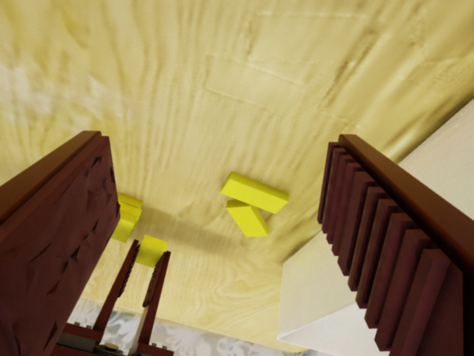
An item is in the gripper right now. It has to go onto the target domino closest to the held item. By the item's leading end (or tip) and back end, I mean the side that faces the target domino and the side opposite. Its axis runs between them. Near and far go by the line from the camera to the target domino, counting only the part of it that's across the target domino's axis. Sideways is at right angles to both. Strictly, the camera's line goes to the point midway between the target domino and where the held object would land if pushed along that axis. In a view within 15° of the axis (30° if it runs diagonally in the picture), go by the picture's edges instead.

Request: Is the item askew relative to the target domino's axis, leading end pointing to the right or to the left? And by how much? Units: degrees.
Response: 0°

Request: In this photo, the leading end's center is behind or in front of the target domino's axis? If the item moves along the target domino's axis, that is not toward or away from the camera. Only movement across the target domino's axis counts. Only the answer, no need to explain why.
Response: Behind

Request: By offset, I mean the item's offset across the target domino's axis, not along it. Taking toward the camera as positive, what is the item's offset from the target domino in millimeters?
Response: -6 mm

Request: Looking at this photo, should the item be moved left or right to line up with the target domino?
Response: It should be moved left.

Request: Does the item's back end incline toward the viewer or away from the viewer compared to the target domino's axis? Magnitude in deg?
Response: Toward, 2°

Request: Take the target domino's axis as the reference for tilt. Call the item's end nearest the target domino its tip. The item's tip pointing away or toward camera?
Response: away

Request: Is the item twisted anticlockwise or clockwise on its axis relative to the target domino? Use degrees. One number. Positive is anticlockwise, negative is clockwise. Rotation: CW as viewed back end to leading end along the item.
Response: 1

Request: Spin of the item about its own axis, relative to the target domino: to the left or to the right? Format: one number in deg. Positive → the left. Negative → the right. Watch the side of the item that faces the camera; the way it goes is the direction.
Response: 1

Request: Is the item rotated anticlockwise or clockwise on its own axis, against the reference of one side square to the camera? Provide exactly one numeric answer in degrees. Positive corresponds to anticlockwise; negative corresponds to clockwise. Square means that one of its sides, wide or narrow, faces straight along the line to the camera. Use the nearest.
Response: -4
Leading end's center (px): [150, 248]
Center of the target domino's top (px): [118, 230]
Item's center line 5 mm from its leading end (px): [149, 253]
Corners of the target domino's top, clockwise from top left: [110, 214], [135, 223], [126, 243], [103, 235]
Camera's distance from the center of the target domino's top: 30.3 cm
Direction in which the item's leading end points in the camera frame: [0.16, -0.76, 0.63]
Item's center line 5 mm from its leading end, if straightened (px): [148, 253]
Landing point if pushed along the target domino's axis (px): [152, 244]
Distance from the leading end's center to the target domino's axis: 32 mm
